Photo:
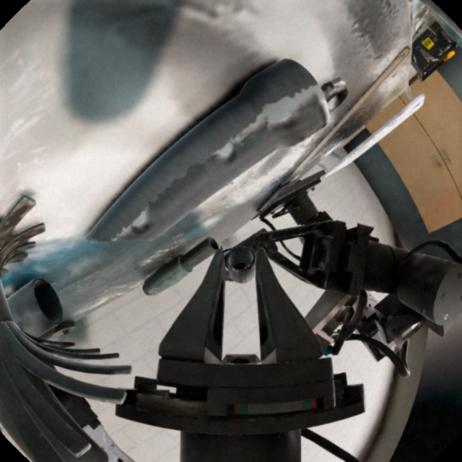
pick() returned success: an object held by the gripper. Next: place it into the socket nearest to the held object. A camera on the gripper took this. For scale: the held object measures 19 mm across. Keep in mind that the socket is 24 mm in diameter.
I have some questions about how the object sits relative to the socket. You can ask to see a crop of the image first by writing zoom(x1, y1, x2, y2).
zoom(180, 230, 280, 330)
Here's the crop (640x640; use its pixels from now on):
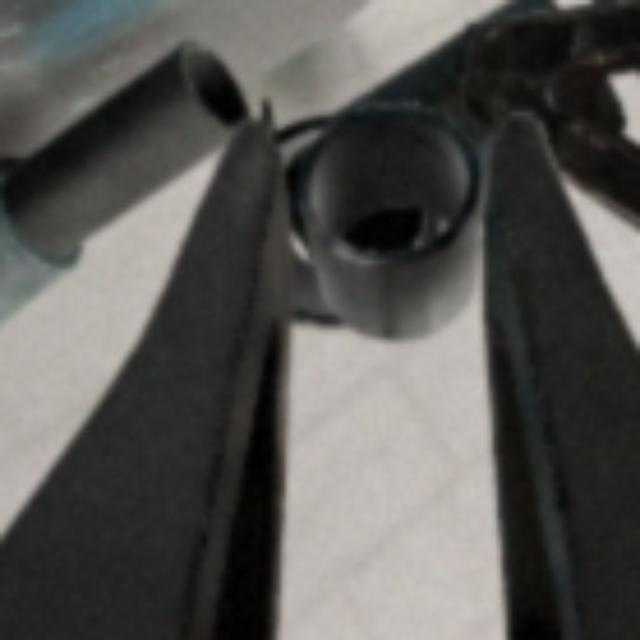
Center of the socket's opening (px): (332, 223)
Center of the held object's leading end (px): (398, 269)
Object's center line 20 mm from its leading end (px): (390, 196)
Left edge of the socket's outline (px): (238, 223)
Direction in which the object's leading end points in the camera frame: [0.09, 0.55, 0.83]
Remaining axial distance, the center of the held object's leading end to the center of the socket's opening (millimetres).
Hard to tell from nearly end-on: about 6 to 25 mm. A side view would settle it.
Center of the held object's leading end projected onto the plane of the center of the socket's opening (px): (399, 260)
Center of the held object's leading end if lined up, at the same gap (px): (326, 230)
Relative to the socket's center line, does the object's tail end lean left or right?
Left
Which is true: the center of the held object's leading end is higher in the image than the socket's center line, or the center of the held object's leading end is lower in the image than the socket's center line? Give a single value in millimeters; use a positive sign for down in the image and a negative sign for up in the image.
5
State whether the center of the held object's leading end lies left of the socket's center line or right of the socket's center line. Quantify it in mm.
Right, 9 mm
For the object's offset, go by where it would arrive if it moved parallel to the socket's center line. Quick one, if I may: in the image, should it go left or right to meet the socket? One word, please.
left
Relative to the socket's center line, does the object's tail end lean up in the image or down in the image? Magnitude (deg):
Up, 28°
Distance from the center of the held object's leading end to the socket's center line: 10 mm
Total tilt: 28°
